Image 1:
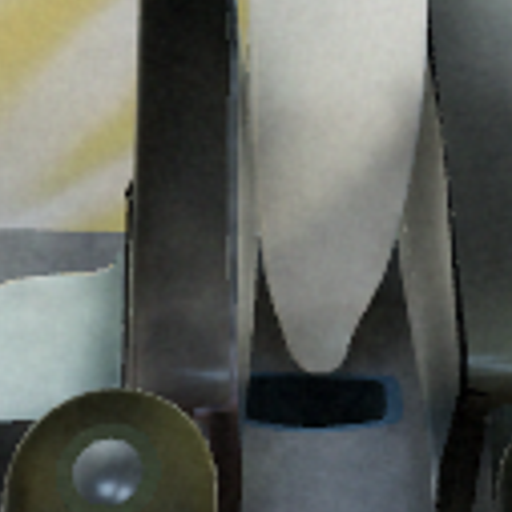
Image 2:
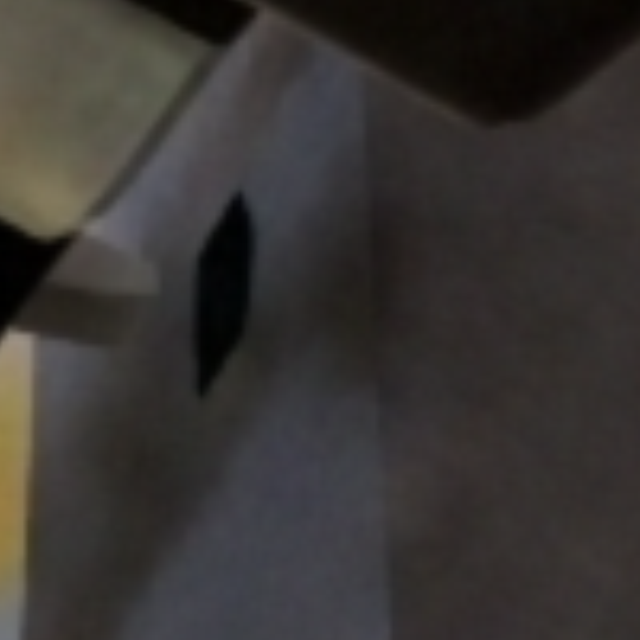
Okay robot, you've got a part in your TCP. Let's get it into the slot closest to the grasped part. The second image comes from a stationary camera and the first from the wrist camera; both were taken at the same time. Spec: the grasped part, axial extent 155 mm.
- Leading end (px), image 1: (317, 359)
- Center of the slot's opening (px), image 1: (309, 402)
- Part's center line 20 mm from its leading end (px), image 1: (329, 165)
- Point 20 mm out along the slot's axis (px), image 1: (316, 229)
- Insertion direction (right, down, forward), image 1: [0.02, 0.79, 0.61]
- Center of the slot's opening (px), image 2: (223, 286)
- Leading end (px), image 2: (145, 310)
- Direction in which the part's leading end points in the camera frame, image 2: [0.94, 0.35, -0.03]
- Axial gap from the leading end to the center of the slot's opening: 1.9 mm
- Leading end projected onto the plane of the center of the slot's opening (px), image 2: (191, 331)
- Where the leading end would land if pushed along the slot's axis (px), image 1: (316, 374)

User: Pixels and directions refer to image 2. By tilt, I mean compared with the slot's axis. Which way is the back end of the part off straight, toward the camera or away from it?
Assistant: Away from the camera, by 3°.

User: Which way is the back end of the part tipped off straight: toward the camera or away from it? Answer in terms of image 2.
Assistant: The back end is tipped away from the camera.

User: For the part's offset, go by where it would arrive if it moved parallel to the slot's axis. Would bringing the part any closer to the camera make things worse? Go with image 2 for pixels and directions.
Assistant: No

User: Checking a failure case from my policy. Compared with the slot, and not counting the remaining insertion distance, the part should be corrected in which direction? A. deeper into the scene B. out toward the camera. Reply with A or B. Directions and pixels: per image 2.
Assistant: B

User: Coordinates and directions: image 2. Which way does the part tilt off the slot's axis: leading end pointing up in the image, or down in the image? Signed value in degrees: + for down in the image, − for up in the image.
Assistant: -4

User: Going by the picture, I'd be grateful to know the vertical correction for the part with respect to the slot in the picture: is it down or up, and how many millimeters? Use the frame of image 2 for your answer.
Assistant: Up, 2.0 mm
